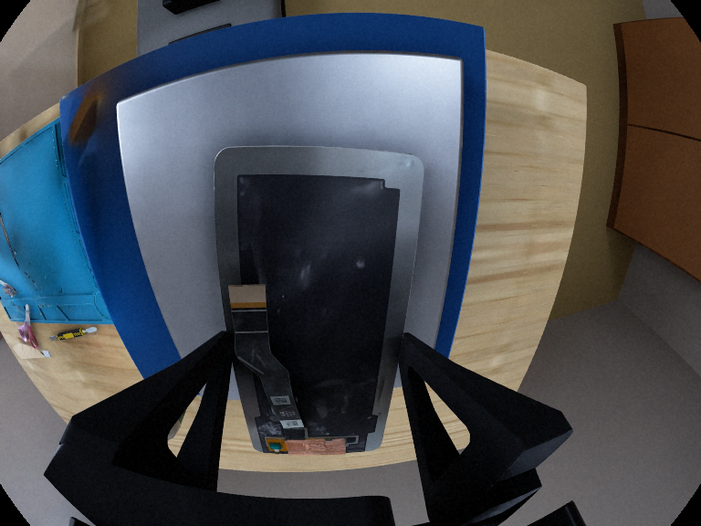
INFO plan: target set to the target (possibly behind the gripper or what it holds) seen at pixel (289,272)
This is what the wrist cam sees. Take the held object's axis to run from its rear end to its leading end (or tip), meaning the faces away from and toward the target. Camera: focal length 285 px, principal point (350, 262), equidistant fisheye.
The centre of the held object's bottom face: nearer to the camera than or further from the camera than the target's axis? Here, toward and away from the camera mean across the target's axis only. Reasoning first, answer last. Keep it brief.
Leading end at (316, 347), target at (289, 272)
Gap along the axis ≈ 24.3 mm
Pushed straight on, it lands at (316, 314)
Its miss has a component of 39.2 px further from the camera
Scale that way ≈ 1.8 px/mm
Offset = 39.2 / 1.8 = 21.8 mm
=> further
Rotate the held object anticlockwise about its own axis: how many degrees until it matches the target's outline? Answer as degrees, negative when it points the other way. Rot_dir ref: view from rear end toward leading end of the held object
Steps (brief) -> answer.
Across its leading end, its midline runs from (230, 345) to (400, 345)
Matched to the target, that would run from (231, 351) to (401, 339)
So it's rolled about 5° clockwise
=> +5
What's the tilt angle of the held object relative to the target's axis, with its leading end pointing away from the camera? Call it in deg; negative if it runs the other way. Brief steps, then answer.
If it were straight, the held object would be seen about 43° from end-on
It's seen about 36° from end-on
Its rear end leans 43 - 36 = 7° nearer to the camera, so its leading end points further from the camera
=> +7
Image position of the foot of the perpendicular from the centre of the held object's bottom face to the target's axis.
(283, 302)
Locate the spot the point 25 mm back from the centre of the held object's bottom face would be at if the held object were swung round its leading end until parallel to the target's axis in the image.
(316, 393)
